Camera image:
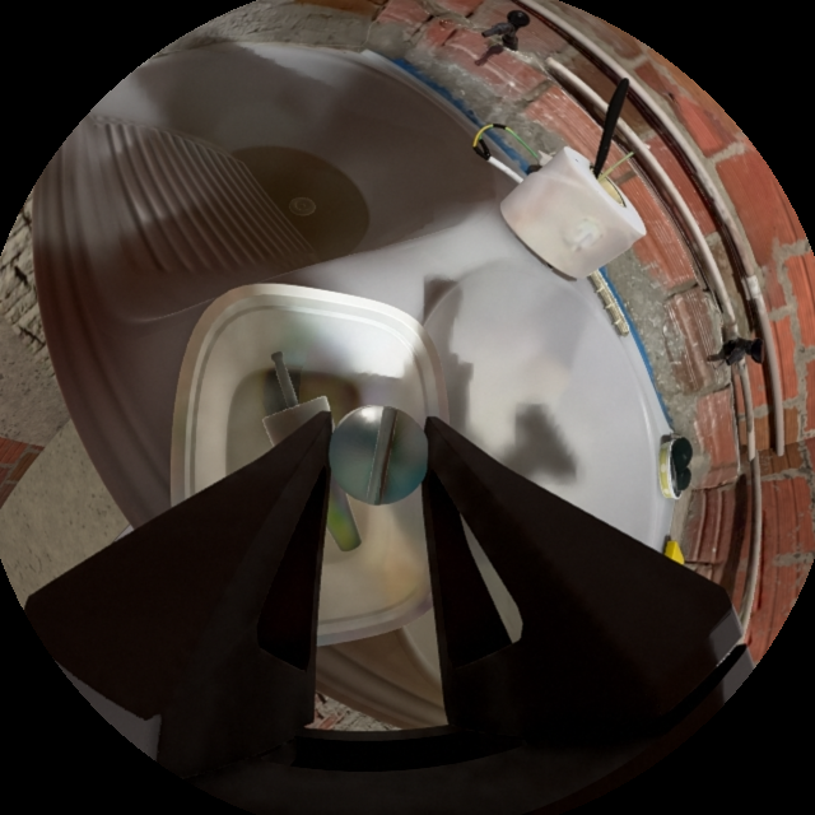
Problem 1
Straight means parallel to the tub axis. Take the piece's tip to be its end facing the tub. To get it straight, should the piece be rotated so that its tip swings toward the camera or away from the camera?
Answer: Toward the camera

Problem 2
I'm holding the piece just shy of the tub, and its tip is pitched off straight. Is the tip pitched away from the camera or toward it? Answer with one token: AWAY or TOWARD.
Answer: AWAY

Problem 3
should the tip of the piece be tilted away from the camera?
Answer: no

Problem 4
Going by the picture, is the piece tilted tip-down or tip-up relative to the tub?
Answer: tip-up

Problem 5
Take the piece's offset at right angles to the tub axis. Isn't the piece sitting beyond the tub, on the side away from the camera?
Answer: Yes

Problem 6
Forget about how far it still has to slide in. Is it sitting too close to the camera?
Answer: No

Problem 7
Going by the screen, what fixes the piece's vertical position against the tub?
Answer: Bring it lower

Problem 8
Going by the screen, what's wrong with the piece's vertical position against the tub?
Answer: It's high

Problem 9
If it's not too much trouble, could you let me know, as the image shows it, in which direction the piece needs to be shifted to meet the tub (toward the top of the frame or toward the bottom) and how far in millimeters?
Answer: Toward the bottom of the frame, 1.2 mm
